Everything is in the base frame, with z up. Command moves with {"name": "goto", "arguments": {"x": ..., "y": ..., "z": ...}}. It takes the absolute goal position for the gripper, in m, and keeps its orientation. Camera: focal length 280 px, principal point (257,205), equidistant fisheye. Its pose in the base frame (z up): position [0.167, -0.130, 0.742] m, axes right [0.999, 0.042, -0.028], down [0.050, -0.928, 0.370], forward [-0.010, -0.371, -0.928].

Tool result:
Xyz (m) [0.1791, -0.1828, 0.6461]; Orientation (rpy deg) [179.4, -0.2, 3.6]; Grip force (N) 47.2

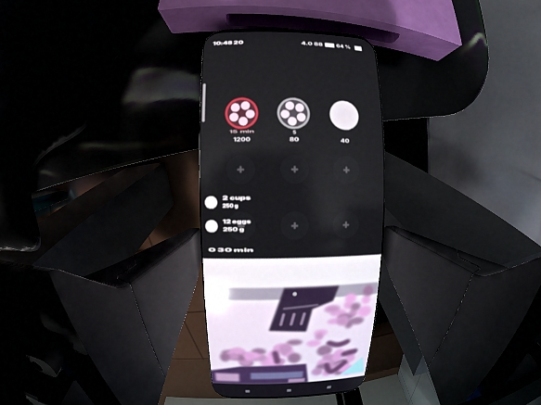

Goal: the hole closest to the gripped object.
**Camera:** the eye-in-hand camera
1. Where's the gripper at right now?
[0.1791, -0.1828, 0.6461]
